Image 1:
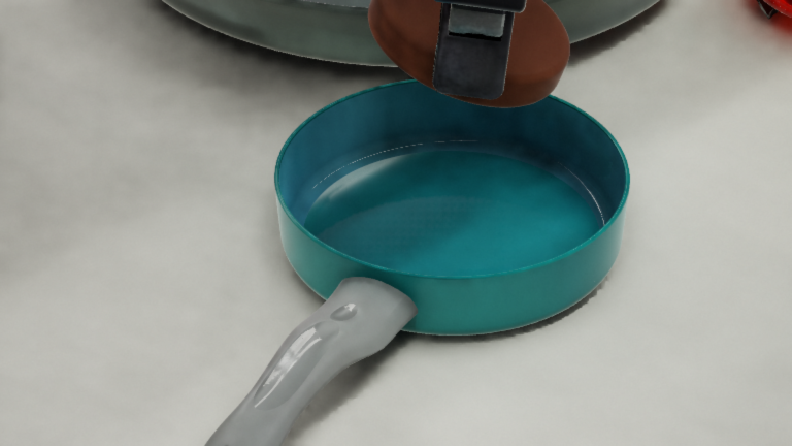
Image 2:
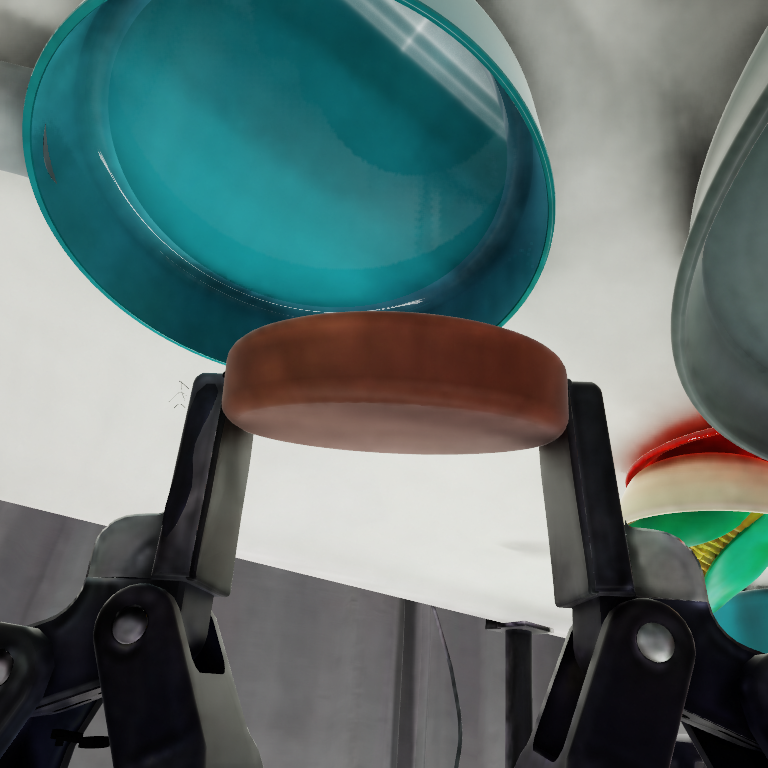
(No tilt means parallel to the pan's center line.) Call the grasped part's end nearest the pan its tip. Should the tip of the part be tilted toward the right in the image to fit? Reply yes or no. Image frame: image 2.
yes
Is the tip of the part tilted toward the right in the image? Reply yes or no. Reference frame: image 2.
no
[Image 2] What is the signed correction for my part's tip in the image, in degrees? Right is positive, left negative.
3°
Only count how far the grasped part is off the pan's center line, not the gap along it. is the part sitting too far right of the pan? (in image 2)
yes
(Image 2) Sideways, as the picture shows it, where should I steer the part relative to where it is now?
Further left
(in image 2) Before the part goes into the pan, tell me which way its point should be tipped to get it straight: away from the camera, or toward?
Away
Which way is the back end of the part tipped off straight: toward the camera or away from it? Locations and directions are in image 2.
The back end is tipped away from the camera.
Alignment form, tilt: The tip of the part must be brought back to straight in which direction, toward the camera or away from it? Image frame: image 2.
The tip must be brought back 19° away from the camera.
